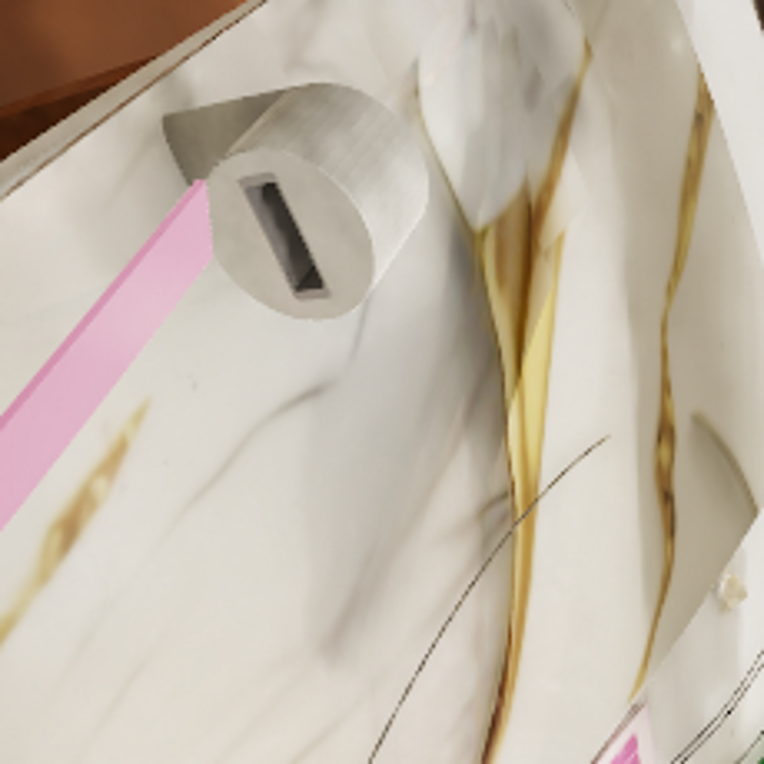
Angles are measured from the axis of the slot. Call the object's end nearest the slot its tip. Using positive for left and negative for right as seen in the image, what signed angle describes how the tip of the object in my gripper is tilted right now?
3°

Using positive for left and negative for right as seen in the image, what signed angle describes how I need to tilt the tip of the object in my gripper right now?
-3°

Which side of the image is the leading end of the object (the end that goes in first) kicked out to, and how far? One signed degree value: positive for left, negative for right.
3°

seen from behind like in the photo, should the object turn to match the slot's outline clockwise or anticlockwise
anticlockwise

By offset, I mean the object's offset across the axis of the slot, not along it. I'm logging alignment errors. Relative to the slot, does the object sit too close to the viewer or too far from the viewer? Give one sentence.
It sits too far from the viewer.

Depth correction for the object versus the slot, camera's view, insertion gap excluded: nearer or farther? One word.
nearer

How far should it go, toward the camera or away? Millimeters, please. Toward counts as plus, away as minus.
+6 mm

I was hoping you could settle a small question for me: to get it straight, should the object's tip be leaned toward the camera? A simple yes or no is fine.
Yes

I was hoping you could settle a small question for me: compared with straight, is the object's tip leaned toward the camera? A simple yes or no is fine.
No

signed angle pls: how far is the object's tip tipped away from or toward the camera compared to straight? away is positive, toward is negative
+2°

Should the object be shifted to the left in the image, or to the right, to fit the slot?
It should be shifted to the right.

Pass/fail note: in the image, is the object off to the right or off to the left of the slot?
Off to the left
